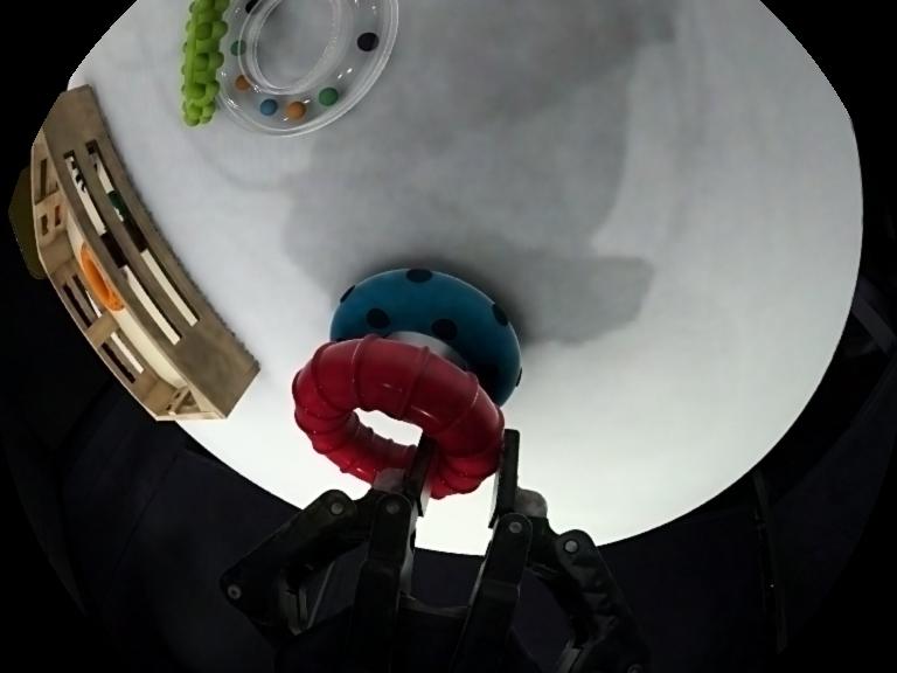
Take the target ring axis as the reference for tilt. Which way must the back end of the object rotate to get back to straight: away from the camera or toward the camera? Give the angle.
Away from the camera, 3°

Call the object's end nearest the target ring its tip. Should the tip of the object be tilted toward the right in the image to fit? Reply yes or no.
no

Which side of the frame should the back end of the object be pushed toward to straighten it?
Right

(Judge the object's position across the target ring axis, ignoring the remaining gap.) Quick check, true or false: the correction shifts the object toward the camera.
True
